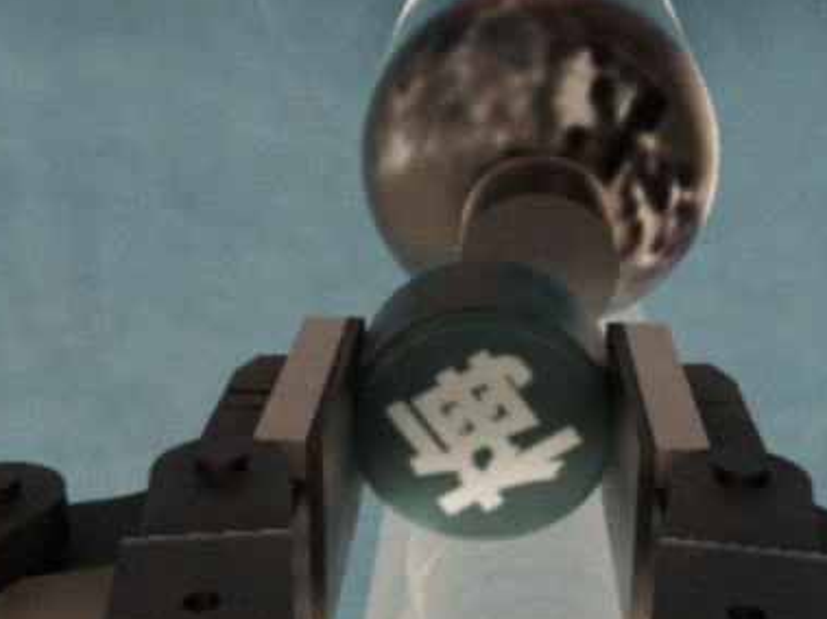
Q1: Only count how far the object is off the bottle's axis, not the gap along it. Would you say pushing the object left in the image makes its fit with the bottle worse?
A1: Yes
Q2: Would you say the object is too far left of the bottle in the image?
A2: Yes
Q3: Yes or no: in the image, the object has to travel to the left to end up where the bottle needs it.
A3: No
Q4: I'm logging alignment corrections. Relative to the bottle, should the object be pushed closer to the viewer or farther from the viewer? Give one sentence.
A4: It should be pushed farther from the viewer.
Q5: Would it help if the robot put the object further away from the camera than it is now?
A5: Yes
